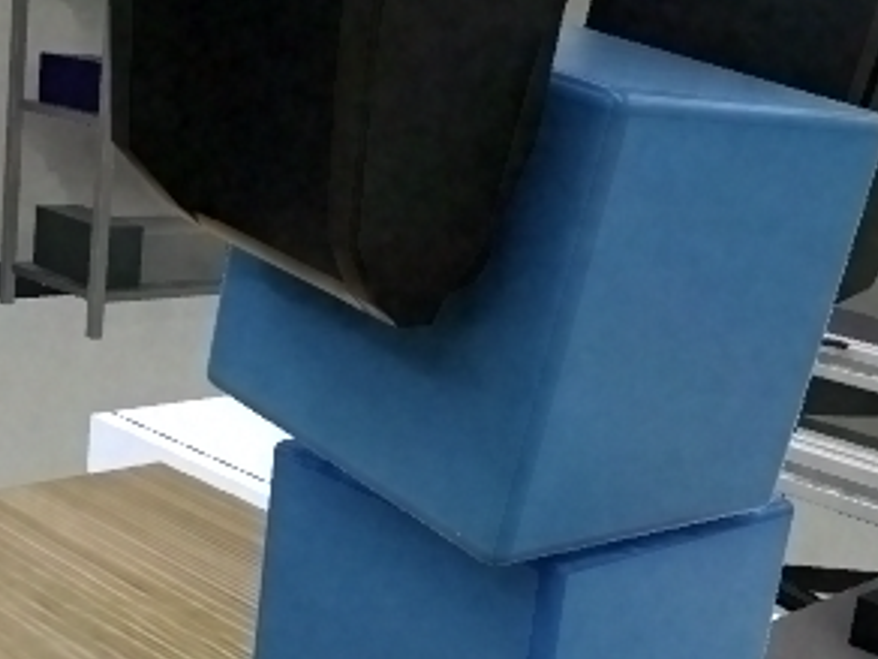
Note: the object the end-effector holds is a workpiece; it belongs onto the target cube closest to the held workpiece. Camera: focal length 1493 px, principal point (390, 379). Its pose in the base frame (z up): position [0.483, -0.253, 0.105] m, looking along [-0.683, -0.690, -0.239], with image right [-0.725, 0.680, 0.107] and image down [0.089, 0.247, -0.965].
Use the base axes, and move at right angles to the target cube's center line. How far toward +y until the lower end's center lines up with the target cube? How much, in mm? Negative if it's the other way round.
0
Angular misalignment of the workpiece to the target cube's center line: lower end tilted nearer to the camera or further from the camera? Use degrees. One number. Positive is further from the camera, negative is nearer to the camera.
4.1
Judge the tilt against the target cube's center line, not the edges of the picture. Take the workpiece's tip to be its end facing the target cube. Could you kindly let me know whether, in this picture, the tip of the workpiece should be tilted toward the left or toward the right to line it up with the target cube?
The tip should be tilted toward the right.
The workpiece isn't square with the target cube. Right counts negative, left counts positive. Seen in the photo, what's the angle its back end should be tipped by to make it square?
6.0°
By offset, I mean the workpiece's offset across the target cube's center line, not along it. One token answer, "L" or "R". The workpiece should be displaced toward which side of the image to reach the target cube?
R
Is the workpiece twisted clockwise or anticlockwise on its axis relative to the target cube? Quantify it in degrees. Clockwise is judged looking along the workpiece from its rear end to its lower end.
Clockwise, 1.5°
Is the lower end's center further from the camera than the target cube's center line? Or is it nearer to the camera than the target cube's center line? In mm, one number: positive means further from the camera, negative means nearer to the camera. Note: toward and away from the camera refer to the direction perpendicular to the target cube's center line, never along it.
-5
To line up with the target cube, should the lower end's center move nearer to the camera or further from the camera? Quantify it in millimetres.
Further, 5 mm
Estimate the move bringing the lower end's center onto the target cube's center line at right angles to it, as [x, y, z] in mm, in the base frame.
[-5.9, -0.3, 0.0]
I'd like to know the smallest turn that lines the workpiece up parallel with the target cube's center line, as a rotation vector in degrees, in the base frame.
[7, 1, 0]
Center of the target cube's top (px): (533, 469)
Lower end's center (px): (487, 446)
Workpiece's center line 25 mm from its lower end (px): (571, 102)
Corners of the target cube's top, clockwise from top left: (265, 438), (516, 401), (803, 500), (558, 567)
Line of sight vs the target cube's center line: 73.4°
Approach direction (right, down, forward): [-0.11, 0.96, 0.24]
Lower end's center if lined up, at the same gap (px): (538, 436)
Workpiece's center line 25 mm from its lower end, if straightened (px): (532, 93)
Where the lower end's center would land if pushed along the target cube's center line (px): (482, 481)
